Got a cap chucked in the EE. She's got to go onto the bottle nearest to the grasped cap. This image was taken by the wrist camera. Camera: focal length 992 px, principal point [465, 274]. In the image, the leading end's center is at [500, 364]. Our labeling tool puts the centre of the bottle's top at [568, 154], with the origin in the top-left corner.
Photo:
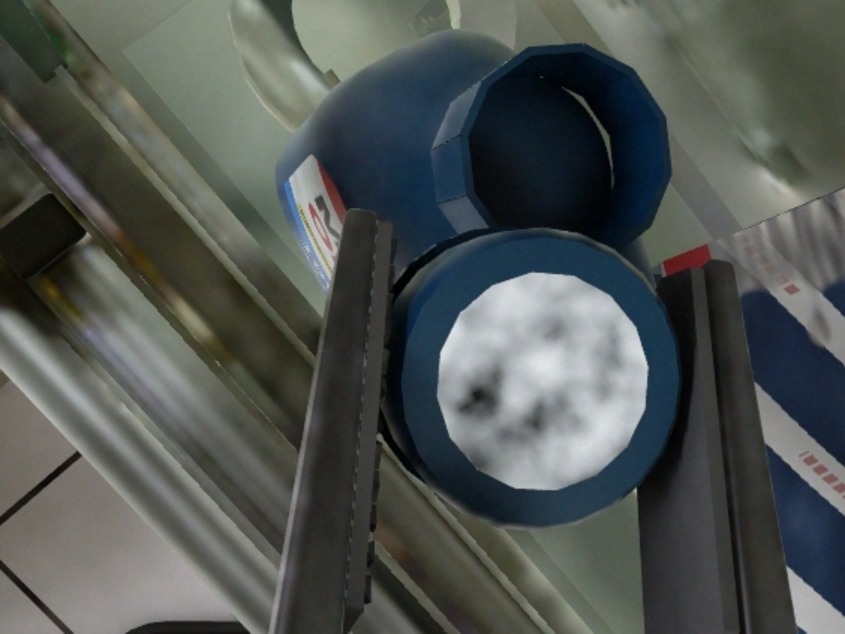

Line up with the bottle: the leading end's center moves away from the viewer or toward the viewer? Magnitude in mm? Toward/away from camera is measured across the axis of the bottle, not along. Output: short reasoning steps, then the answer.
Leading end at [500, 364], bottle at [568, 154]
Gap along the axis ≈ 4.4 mm
Pushed straight on, it lands at [492, 362]
Its miss has a component of 83.4 px toward the viewer
Scale that way ≈ 6.02 px/mm
Offset = 83.4 / 6.02 = 13.9 mm
Final answer: away, 13.9 mm
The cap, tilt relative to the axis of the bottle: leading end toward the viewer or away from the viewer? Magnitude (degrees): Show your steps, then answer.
Leading end at [500, 364]
20 mm back along its center line: [534, 377]
If it were straight, that would be at [543, 378]
The difference has a component of 8.5 px toward the viewer
At about 7.17 px/mm, that's 8.5 / 7.17 = 1.2 mm
Its rear end leans asin(1.2 / 20) = 3° that way, so its leading end points away from the viewer
Final answer: away, 3°
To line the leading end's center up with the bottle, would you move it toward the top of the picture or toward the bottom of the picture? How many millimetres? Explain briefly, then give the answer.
Leading end at [500, 364], bottle at [568, 154]
Gap along the axis ≈ 4.4 mm
Pushed straight on, it lands at [492, 362]
Its miss has a component of 204.3 px toward the bottom of the picture
Scale that way ≈ 6.32 px/mm
Offset = 204.3 / 6.32 = 32.3 mm
Final answer: up, 32.3 mm
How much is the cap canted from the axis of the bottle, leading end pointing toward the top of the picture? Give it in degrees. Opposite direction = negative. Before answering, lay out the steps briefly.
Leading end at [500, 364]
20 mm back along its center line: [534, 377]
If it were straight, that would be at [543, 378]
The difference has a component of 1.9 px toward the top of the picture
At about 7.52 px/mm, that's 1.9 / 7.52 = 0.3 mm
Its rear end leans asin(0.3 / 20) = 1° that way, so its leading end points toward the bottom of the picture
Final answer: -1
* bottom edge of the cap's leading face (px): [506, 502]
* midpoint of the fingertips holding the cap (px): [522, 282]
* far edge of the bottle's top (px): [672, 153]
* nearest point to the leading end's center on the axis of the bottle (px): [578, 151]
